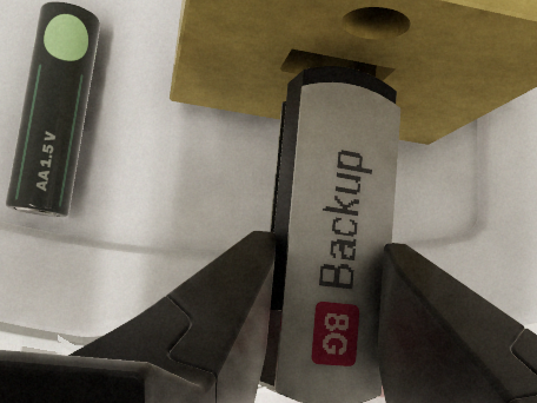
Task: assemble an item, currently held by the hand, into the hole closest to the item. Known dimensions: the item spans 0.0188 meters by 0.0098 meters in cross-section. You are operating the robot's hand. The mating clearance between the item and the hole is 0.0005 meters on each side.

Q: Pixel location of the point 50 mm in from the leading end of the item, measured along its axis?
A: (320, 359)
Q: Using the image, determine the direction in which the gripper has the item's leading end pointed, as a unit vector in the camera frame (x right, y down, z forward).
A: [0.09, -0.99, 0.13]
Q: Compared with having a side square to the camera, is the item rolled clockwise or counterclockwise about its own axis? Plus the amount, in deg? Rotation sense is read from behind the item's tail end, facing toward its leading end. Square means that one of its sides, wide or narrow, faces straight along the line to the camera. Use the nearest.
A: clockwise, 25 degrees
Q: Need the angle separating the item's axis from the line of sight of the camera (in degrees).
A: 68 degrees
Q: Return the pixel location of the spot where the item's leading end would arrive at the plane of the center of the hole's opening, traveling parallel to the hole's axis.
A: (344, 58)
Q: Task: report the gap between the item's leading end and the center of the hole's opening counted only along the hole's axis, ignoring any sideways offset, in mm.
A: 3.2 mm
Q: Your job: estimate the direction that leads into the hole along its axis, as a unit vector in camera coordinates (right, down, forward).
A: [0.10, -0.99, 0.13]
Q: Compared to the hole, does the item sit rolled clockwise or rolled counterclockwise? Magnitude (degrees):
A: clockwise, 8 degrees
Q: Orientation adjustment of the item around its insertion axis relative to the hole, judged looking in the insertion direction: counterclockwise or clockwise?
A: counterclockwise
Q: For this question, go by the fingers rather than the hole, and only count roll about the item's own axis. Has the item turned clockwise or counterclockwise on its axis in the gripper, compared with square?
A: clockwise
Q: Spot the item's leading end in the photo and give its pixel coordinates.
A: (343, 75)
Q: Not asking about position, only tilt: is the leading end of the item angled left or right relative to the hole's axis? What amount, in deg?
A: left, 1 degree
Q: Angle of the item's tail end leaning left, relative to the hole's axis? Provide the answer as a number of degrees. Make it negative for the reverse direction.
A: -1
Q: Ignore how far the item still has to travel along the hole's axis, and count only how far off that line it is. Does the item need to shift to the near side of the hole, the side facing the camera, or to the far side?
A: far
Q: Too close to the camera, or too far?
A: Too close.
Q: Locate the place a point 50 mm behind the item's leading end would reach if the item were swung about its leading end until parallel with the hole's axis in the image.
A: (316, 358)
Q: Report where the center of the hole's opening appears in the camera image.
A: (335, 69)
